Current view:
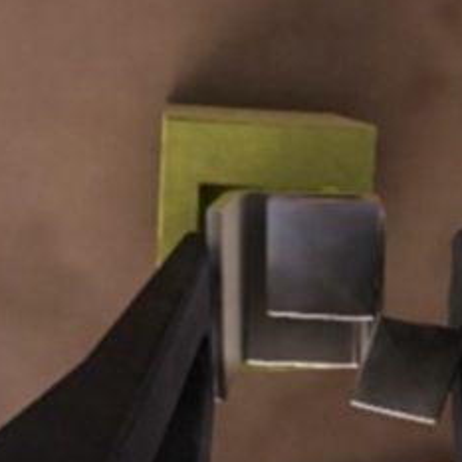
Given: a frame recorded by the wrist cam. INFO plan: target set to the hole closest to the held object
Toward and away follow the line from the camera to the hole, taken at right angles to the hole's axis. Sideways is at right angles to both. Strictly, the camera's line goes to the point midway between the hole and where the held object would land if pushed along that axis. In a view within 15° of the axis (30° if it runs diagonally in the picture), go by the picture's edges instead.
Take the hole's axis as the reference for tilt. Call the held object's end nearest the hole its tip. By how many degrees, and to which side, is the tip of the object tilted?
12.5° to the right
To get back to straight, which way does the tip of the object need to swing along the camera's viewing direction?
Toward the camera
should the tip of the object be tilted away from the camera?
no
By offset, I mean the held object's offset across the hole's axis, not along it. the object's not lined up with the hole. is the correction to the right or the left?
to the left
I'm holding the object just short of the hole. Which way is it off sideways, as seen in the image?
Right.
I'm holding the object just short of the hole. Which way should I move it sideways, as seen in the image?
Left.
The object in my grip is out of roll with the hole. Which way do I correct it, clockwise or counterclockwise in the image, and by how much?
Clockwise, by 2.9°.
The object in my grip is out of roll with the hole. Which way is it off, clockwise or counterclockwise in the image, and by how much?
Counterclockwise, by 2.9°.
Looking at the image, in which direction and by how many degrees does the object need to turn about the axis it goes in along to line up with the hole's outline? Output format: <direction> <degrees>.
clockwise 2.9
